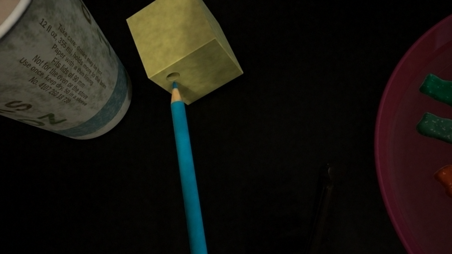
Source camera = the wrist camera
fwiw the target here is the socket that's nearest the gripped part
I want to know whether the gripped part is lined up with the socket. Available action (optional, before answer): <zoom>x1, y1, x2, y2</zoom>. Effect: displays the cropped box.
<zoom>140, 40, 240, 140</zoom>
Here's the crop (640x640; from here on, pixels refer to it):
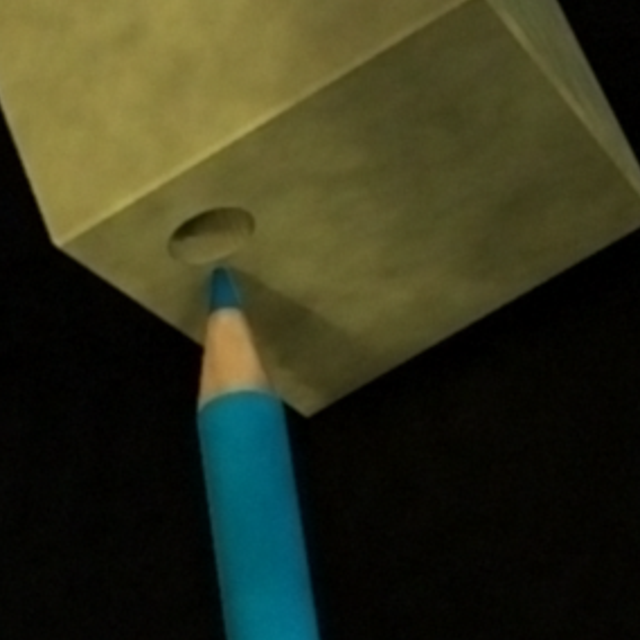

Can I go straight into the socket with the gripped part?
Not yet. Swing the gripped part's tail end 11° right and 5° away from the camera, pivoting on its leading end. Shift the gripped part 4.1 mm towards the camera. Then slide it straight in.
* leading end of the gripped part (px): (219, 268)
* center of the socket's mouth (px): (211, 235)
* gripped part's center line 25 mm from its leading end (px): (256, 522)
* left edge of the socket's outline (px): (168, 252)
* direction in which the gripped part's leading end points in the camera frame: [-0.18, -0.88, 0.45]
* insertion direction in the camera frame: [-0.38, -0.85, 0.36]
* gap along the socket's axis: 0.7 mm
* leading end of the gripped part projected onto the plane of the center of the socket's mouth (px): (216, 261)
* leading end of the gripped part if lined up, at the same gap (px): (214, 242)
